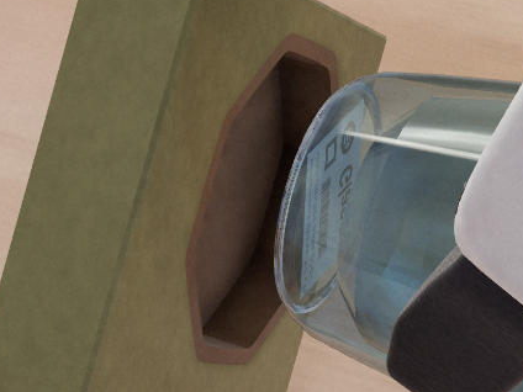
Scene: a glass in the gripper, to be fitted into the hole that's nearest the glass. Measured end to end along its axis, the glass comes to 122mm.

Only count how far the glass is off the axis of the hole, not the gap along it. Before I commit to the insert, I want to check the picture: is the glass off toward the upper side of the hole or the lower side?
It's off toward the upper side in the picture.
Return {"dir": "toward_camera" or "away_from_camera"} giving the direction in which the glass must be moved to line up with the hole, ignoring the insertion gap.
{"dir": "toward_camera"}
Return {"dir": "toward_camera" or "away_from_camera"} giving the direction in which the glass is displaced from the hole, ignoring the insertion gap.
{"dir": "away_from_camera"}
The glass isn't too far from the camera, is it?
Yes, it is.
